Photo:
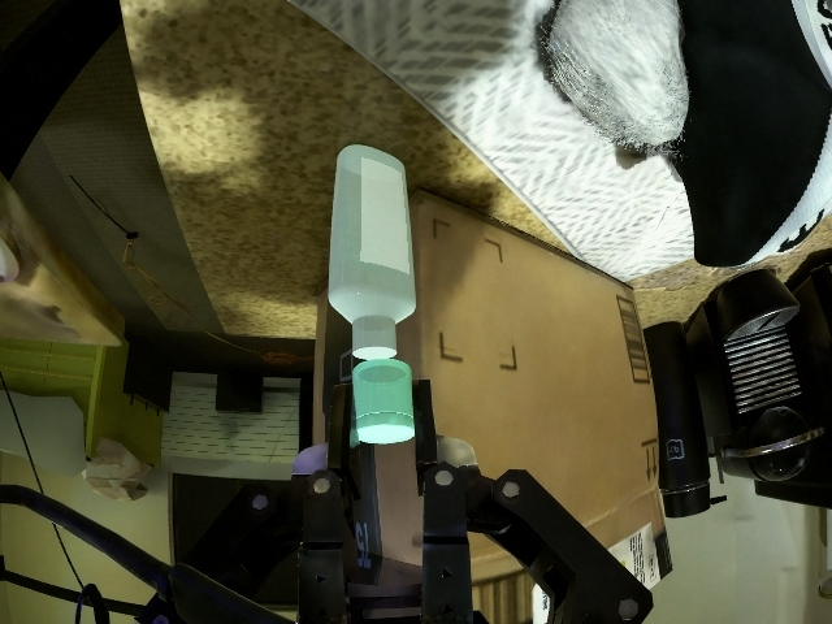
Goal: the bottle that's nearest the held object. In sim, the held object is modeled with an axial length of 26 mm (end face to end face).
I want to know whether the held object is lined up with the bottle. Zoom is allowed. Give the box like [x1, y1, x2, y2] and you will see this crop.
[310, 330, 450, 470]
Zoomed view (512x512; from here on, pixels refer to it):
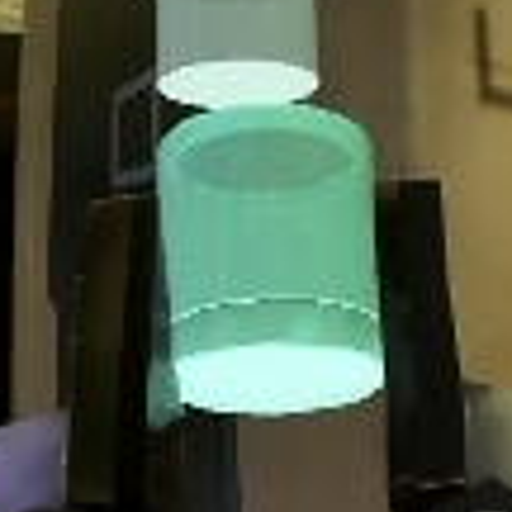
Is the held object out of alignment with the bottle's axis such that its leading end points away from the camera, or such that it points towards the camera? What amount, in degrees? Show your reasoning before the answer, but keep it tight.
If it were straight, the held object would be seen about 75° from end-on
It's seen about 64° from end-on
Its tail end leans 75 - 64 = 11° towards the camera, so its leading end points away from the camera
Answer: Away, 11°
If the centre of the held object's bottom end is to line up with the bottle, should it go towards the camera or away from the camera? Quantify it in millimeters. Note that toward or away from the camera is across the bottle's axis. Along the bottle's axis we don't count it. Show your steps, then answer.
Leading end at (264, 151), bottle at (238, 85)
Gap along the axis ≈ 8.4 mm
Pushed straight on, it lands at (261, 75)
Its miss has a component of 9.7 px towards the camera
Scale that way ≈ 2.76 px/mm
Offset = 9.7 / 2.76 = 3.5 mm
Answer: Away, 3.5 mm
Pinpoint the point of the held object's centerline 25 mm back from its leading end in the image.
(274, 378)
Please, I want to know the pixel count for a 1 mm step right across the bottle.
9.2
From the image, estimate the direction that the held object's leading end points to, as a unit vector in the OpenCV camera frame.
[-0.08, -0.82, 0.57]
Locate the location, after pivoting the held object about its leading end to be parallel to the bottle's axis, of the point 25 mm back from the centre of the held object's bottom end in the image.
(274, 388)
